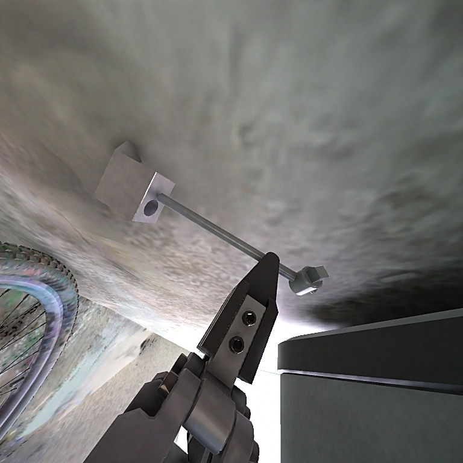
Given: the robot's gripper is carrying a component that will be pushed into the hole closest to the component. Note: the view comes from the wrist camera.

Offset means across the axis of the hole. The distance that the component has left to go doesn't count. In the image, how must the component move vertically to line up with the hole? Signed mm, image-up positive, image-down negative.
-9.2 mm

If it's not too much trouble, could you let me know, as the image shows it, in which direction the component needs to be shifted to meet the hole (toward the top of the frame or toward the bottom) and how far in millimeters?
Toward the bottom of the frame, 9.2 mm

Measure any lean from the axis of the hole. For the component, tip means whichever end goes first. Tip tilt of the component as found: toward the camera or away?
As found, the tip is tilted 4.0° toward the camera.

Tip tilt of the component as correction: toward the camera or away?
As correction, the tip should be tilted 4.0° away from the camera.

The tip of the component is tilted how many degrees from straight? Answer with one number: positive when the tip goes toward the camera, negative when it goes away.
+4.0°
